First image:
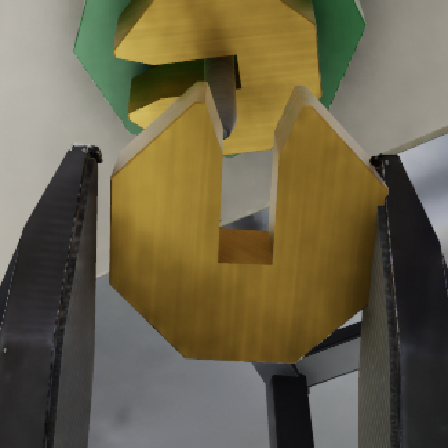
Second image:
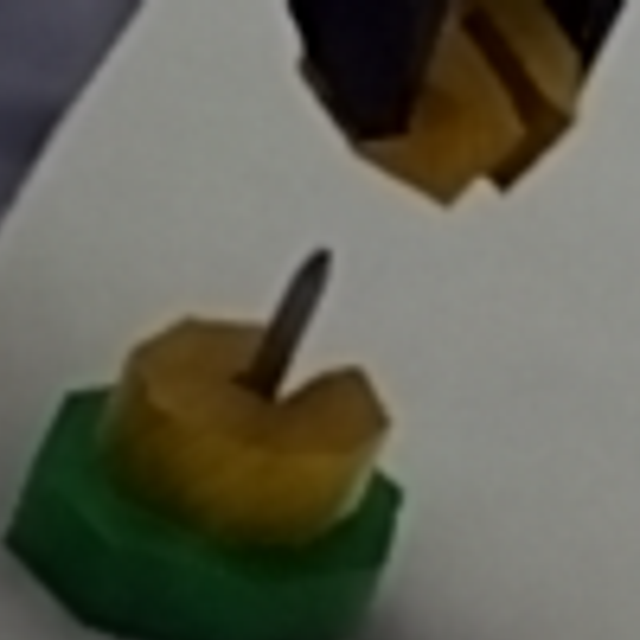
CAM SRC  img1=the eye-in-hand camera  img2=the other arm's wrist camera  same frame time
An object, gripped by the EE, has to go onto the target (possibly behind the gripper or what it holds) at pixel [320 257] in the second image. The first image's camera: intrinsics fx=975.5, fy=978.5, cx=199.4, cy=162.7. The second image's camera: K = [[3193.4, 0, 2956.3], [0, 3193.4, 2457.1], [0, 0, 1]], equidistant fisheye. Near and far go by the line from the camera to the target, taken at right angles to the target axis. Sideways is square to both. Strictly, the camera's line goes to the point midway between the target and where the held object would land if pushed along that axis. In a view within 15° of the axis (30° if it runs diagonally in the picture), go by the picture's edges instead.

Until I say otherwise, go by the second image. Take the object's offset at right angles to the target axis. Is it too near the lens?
Yes

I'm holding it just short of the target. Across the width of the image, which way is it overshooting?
To the right.

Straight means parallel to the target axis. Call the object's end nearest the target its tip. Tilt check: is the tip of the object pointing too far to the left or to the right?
left

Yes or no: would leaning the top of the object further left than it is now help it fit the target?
yes
